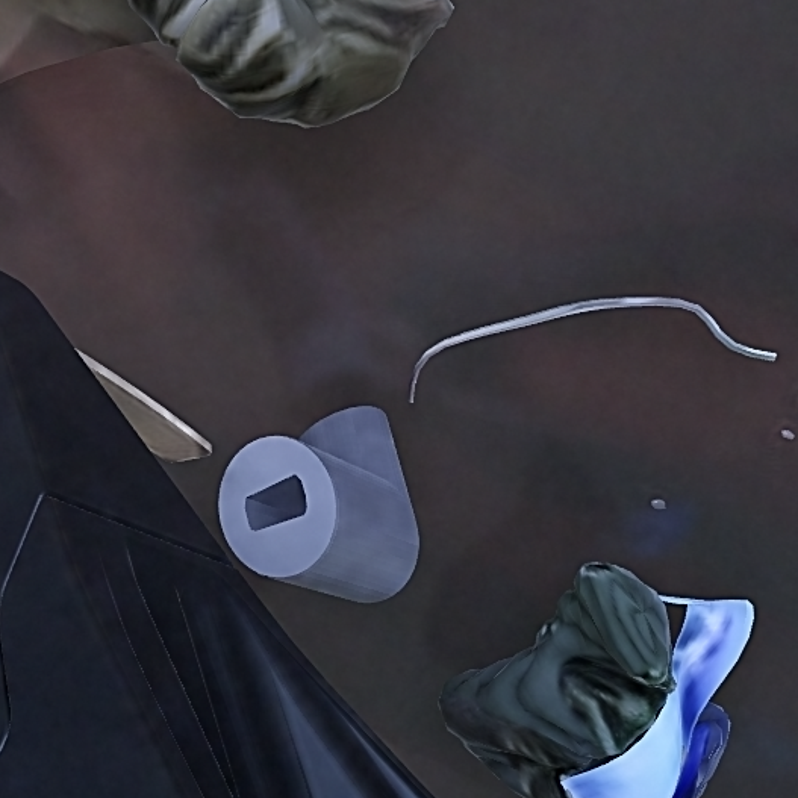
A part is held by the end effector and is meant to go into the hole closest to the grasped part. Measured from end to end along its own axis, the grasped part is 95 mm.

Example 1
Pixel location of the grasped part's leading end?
(196, 455)
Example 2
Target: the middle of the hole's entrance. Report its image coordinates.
(275, 504)
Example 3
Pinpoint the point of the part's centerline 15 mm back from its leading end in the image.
(129, 413)
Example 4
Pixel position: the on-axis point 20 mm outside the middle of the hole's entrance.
(198, 476)
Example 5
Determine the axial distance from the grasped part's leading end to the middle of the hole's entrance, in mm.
13 mm
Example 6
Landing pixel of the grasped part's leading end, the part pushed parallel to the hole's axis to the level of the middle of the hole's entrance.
(243, 473)
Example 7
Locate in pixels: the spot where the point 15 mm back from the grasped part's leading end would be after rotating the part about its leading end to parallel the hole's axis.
(133, 431)
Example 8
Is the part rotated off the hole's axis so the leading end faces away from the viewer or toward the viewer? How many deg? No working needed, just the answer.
toward, 4.9°
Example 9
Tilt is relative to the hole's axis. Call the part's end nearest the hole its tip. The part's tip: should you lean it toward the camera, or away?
away
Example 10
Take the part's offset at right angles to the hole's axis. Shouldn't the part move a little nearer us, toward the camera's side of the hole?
Yes
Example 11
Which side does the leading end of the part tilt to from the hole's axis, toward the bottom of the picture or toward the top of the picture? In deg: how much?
down, 6.8°
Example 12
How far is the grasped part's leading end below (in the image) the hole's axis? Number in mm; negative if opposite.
-2
